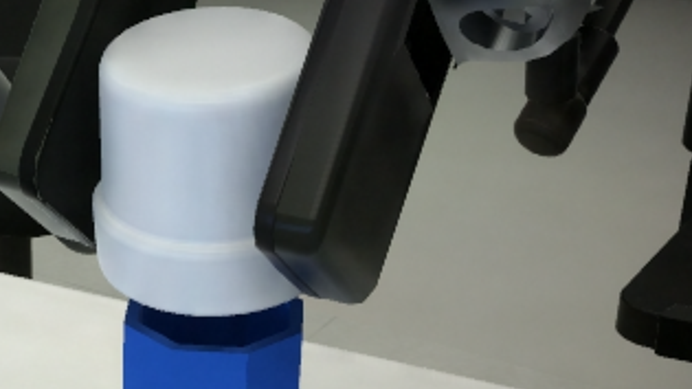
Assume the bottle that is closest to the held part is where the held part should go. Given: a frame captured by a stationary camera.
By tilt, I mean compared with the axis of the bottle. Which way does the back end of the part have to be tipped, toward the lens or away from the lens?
Away from the lens
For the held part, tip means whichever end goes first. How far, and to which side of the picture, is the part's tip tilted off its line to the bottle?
4.0° to the right
